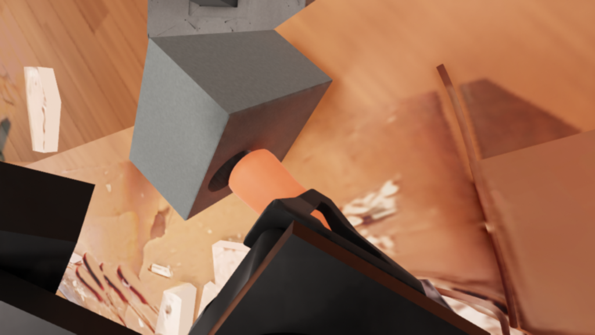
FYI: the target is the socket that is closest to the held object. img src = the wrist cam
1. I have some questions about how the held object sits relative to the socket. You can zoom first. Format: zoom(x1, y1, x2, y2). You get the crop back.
zoom(180, 140, 300, 260)
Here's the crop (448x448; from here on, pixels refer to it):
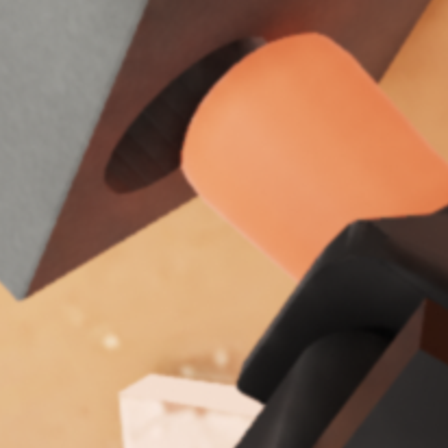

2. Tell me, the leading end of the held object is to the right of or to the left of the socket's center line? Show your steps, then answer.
Leading end at (253, 102), socket at (189, 116)
Gap along the axis ≈ 4.1 mm
Pushed straight in, it lands at (236, 86)
Its miss has a component of 54.5 px to the right
Scale that way ≈ 6.11 px/mm
Offset = 54.5 / 6.11 = 8.9 mm
Answer: Right

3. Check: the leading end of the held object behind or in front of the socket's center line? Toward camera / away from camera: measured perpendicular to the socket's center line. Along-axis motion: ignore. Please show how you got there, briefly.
Leading end at (253, 102), socket at (189, 116)
Gap along the axis ≈ 4.1 mm
Pushed straight in, it lands at (236, 86)
Its miss has a component of 10.5 px away from the viewer
Scale that way ≈ 1.97 px/mm
Offset = 10.5 / 1.97 = 5.3 mm
Answer: Behind

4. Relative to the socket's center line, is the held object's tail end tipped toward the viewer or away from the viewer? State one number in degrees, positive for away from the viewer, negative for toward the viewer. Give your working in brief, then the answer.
If it were straight, the held object would be seen about 73° from end-on
It's seen about 64° from end-on
Its tail end leans 73 - 64 = 9° toward the viewer, so its leading end points away from the viewer
Answer: -9

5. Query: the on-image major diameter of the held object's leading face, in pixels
188

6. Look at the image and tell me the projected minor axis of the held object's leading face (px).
84

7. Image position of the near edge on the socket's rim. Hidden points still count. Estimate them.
(160, 90)

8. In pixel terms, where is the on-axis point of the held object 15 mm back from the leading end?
(311, 161)

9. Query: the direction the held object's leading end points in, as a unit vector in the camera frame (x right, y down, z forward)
[-0.69, -0.63, 0.34]

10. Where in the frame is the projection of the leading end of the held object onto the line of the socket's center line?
(206, 133)
